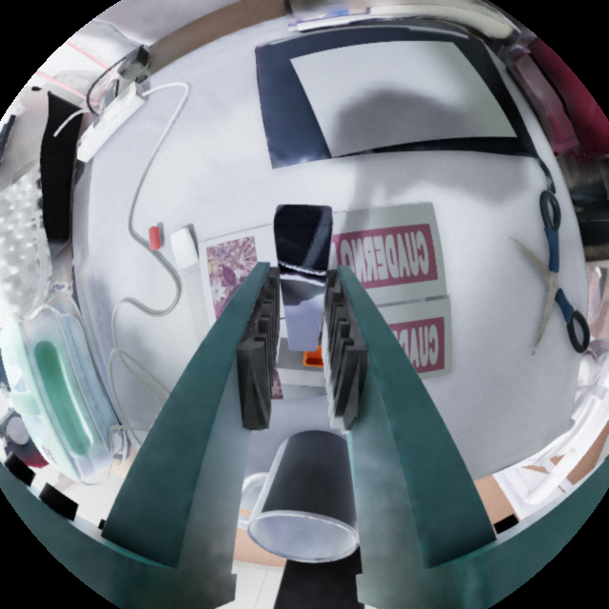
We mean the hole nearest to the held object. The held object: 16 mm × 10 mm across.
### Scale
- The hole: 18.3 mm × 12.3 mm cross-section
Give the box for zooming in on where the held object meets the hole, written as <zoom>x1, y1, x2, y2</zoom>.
<zoom>240, 280, 360, 400</zoom>
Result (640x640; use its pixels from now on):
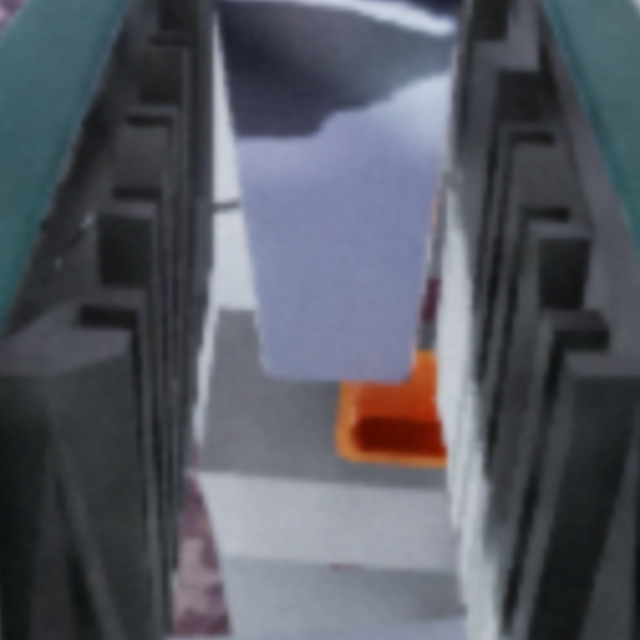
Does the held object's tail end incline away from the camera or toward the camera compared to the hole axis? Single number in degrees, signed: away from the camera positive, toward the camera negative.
0
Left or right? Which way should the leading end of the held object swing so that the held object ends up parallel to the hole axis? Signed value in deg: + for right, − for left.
-1
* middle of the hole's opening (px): x=430, y=407
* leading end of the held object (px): x=339, y=341
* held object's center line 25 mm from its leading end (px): x=339, y=239
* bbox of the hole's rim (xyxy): [349, 354, 508, 461]
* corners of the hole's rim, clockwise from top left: x=357, y=354, x=508, y=365, x=505, y=461, x=349, y=451
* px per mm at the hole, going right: 8.4
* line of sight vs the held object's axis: 22 degrees
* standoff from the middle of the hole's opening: 1.61 cm
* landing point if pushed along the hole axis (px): x=337, y=391
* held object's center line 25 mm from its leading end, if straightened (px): x=342, y=238
